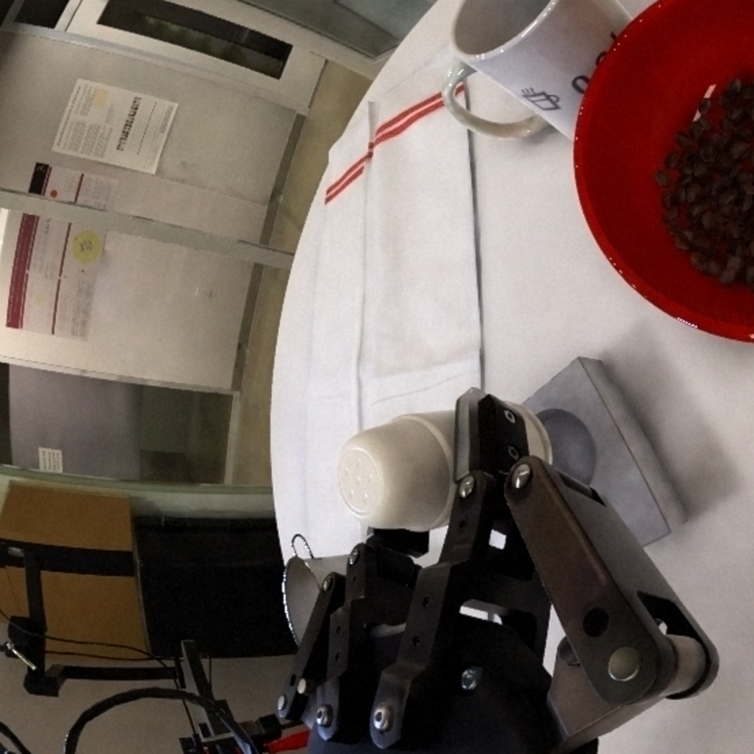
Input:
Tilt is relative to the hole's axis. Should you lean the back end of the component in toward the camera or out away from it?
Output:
away
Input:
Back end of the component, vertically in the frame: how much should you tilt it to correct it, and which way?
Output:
3.6°, up
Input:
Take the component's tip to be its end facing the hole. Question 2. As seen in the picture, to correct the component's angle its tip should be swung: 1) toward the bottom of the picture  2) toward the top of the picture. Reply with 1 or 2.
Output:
1
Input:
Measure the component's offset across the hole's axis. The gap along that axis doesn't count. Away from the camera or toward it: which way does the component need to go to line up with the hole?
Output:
away
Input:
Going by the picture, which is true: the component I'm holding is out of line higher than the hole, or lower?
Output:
higher
